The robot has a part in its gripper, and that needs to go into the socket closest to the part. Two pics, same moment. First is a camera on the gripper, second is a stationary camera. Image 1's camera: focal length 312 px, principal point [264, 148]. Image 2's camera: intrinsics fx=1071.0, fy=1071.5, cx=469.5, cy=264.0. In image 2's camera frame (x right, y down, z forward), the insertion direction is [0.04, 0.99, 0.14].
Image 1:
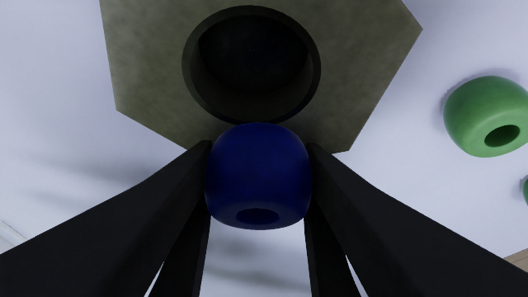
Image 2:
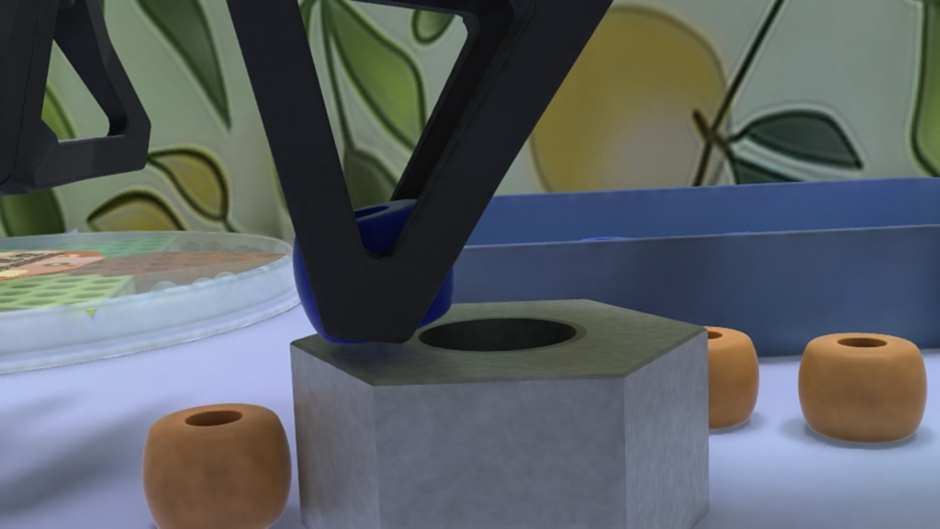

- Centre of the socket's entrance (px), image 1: [251, 75]
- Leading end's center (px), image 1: [259, 145]
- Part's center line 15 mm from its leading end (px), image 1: [258, 194]
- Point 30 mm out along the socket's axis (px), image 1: [243, 169]
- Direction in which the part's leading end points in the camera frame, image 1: [0.01, -0.84, 0.54]
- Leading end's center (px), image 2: [388, 325]
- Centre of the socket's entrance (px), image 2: [497, 333]
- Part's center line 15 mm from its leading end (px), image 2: [367, 247]
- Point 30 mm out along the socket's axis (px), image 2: [491, 174]
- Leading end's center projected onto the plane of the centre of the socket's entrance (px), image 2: [389, 344]
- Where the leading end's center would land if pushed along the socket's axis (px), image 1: [259, 137]

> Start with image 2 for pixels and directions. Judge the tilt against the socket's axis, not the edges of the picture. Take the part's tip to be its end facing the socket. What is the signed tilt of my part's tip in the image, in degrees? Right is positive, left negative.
11.1°

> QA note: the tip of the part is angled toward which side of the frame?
Right

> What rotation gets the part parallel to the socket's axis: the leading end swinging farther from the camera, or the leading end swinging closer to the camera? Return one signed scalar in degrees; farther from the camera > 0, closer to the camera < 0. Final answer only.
-2.1

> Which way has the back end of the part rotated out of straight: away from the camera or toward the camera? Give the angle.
Toward the camera, 2.1°

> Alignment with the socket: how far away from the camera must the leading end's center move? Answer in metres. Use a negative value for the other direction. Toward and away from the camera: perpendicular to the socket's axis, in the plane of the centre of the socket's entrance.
0.0052

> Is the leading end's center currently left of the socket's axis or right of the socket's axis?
Left
